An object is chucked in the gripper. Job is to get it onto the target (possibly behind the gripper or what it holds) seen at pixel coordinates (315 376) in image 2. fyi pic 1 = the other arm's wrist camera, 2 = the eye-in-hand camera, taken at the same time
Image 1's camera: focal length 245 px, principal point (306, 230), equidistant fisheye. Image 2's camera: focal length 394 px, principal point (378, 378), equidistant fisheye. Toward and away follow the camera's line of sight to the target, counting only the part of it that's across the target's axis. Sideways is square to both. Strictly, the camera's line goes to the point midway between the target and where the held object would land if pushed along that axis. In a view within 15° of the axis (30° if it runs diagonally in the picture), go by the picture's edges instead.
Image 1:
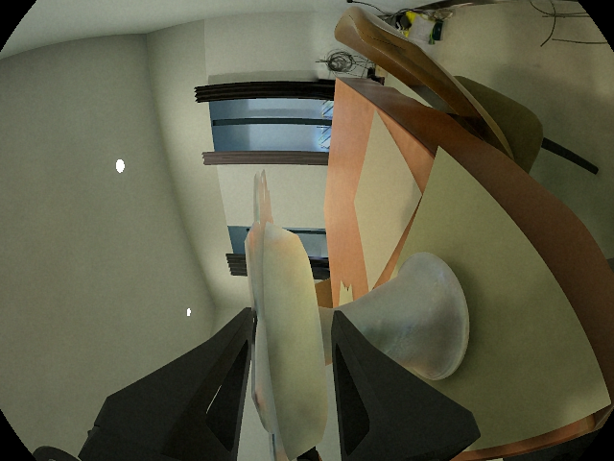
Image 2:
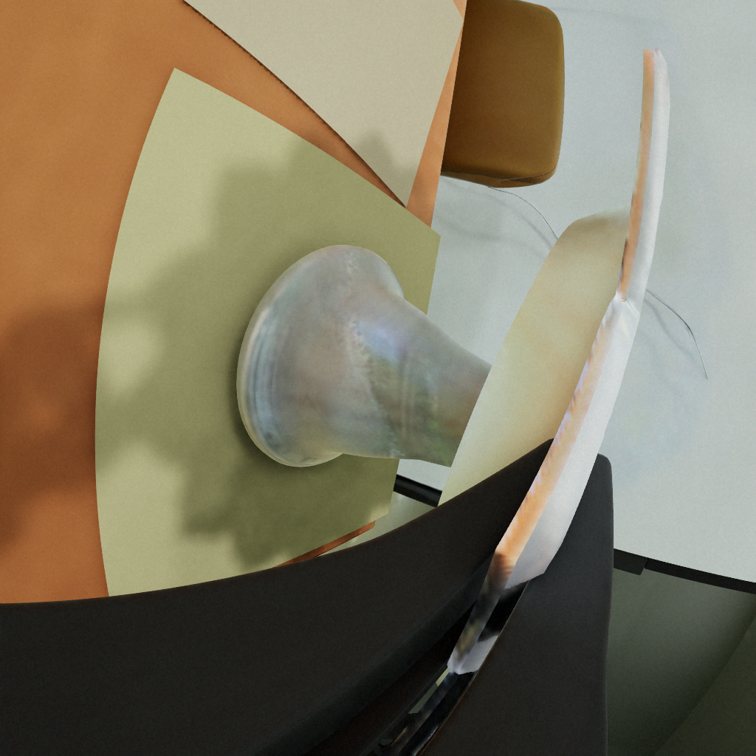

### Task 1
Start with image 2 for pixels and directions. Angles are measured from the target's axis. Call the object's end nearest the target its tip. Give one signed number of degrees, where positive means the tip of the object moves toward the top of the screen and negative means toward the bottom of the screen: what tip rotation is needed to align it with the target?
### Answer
-7
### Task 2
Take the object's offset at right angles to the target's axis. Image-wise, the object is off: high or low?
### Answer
High
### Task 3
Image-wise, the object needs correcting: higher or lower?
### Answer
Lower
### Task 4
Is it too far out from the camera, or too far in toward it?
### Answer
Too far in toward the camera, 3 mm.
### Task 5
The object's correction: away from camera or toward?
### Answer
Away from the camera.
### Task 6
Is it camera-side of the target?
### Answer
Yes.
